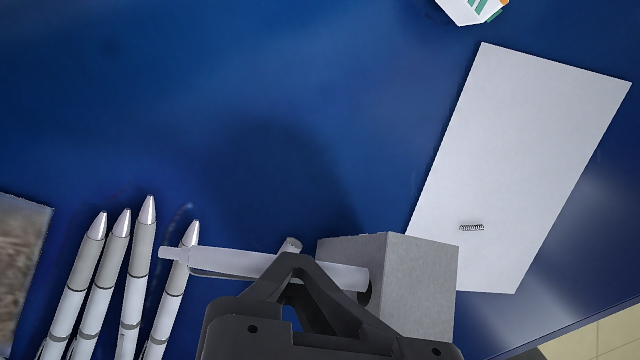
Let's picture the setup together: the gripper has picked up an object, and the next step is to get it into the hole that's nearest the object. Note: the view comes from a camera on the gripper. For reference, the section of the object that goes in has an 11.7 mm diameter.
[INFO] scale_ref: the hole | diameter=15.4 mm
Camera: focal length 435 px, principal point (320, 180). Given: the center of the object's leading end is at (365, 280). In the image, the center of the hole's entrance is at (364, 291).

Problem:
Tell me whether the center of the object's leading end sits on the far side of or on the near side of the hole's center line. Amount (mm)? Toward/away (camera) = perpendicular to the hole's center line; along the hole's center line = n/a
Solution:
3 mm to the near side
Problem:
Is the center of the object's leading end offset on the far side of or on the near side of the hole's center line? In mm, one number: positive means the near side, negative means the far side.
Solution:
+3
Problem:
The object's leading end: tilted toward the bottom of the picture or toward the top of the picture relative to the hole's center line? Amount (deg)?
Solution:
2° up
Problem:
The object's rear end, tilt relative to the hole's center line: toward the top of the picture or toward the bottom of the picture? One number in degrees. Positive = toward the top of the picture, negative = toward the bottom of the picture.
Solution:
-2
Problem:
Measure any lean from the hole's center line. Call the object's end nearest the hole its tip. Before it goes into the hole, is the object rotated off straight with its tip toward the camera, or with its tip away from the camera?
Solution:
It's rotated with its tip toward the camera.
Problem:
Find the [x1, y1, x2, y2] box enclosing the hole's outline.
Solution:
[356, 275, 372, 307]
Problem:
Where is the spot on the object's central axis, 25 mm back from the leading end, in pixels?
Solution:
(315, 273)
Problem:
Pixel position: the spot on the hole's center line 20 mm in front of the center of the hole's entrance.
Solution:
(327, 285)
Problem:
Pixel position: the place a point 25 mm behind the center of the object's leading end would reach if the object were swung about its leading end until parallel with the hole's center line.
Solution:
(317, 272)
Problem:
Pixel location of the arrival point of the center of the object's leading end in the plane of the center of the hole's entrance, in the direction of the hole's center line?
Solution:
(368, 280)
